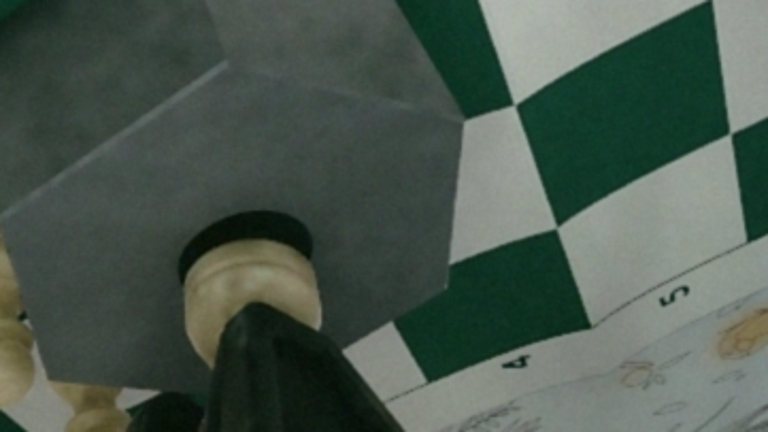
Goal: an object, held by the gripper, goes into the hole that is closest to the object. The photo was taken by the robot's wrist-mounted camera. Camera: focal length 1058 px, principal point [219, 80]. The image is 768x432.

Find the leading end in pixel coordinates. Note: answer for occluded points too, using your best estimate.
[249, 285]
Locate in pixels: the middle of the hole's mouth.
[245, 259]
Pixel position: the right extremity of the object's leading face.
[314, 271]
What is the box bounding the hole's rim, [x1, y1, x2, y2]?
[177, 210, 312, 304]
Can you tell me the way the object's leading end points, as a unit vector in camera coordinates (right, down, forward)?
[-0.05, -0.57, 0.82]
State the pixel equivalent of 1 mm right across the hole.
7.8
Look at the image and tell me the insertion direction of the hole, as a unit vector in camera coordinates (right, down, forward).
[-0.22, -0.63, 0.75]
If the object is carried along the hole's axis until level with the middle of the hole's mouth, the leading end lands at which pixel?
[245, 271]
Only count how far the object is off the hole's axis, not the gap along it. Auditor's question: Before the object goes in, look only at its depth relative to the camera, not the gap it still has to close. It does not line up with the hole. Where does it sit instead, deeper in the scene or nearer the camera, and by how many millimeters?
Deeper in the scene, 2 mm
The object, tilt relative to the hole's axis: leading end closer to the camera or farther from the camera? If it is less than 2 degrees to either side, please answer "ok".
farther
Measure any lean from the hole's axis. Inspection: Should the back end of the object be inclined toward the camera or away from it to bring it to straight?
The back end should be inclined 7° away from the camera.
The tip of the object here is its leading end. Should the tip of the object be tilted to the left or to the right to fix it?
The tip should be tilted to the left.
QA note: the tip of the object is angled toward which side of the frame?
Right
